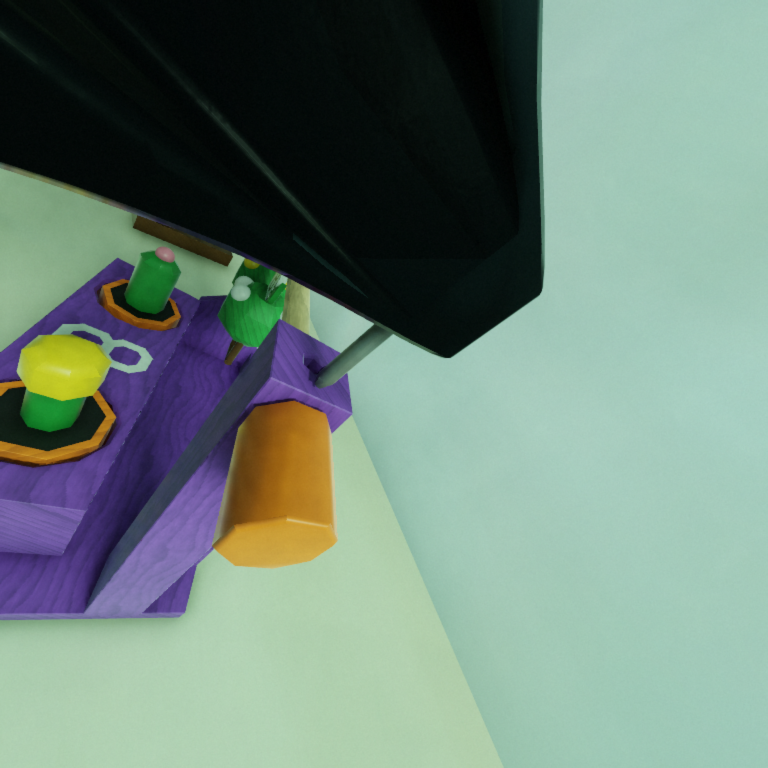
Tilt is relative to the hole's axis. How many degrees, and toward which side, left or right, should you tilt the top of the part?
7 degrees, left

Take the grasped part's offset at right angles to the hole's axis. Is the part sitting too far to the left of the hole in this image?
No

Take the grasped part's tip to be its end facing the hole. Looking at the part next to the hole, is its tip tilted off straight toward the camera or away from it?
Its tip is tilted off toward the camera.

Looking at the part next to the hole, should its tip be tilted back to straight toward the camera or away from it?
Its tip should be tilted back away from the camera.

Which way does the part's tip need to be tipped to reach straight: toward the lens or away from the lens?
Away from the lens, by 4°.

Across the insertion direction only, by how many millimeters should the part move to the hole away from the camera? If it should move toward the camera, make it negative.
+7.6 mm

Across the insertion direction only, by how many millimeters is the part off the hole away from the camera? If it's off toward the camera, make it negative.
-7.6 mm
